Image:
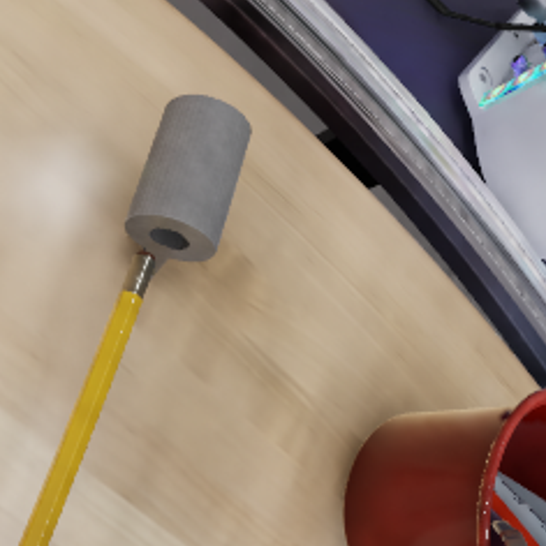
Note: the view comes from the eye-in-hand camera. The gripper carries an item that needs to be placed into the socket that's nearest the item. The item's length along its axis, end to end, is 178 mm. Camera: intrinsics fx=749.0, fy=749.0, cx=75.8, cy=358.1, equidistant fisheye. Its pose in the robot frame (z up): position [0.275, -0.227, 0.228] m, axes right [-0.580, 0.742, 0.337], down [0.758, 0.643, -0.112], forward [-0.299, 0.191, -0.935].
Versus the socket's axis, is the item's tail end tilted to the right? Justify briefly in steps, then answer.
Leading end at (146, 255)
50 mm back along its center line: (88, 404)
If it were straight, that would be at (93, 409)
The difference has a component of 5.7 px to the left
At about 3.54 px/mm, that's 5.7 / 3.54 = 1.6 mm
Its tail end leans asin(1.6 / 50) = 2° that way, so its leading end points to the right
Answer: No

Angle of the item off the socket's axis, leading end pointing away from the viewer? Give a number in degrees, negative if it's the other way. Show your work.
If it were straight, the item would be seen about 68° from end-on
It's seen about 63° from end-on
Its tail end leans 68 - 63 = 5° toward the viewer, so its leading end points away from the viewer
Answer: +5

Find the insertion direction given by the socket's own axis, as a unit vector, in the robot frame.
[-0.95, -0.30, 0.00]

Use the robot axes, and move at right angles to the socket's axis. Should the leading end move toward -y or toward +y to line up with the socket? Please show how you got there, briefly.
Move to the right ≈ 5.1 mm, along [-0.28, 0.90, 0.33]
Move away from the viewer ≈ -1.2 mm, along [-0.10, 0.32, -0.94]
y: 5.1 × 0.9 + -1.2 × 0.32 = 4.2 mm
Answer: +y

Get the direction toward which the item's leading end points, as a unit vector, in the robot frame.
[-0.97, -0.25, -0.07]
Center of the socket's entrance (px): (169, 239)
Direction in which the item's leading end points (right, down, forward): [0.36, -0.88, 0.31]
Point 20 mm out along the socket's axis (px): (150, 297)
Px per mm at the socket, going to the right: 3.3
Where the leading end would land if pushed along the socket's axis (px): (153, 235)
